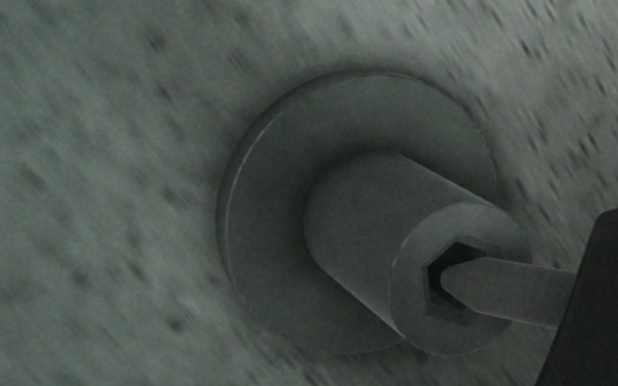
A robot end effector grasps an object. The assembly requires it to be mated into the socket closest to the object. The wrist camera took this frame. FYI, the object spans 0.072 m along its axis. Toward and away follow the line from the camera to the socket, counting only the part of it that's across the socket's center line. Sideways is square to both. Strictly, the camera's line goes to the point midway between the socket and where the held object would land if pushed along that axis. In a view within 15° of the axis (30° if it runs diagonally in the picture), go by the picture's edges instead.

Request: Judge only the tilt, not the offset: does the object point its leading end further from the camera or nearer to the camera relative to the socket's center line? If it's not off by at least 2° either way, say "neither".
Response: nearer
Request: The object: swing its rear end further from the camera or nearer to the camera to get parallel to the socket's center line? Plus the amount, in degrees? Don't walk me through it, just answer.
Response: 6° nearer
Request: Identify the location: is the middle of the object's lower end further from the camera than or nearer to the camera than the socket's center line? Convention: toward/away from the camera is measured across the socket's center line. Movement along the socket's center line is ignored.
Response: nearer
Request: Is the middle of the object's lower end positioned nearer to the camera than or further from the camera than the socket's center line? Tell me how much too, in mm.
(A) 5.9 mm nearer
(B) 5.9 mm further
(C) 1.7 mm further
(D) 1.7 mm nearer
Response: A
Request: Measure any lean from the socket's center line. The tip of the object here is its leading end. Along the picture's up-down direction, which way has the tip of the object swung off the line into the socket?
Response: Downward
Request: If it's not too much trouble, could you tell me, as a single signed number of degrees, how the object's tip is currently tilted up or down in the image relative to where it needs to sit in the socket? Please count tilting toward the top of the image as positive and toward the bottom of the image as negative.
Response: -15°
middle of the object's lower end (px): (448, 278)
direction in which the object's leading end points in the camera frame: [-0.71, -0.01, 0.71]
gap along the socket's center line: 6.1 mm
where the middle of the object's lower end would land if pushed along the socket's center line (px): (428, 264)
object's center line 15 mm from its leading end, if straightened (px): (501, 315)
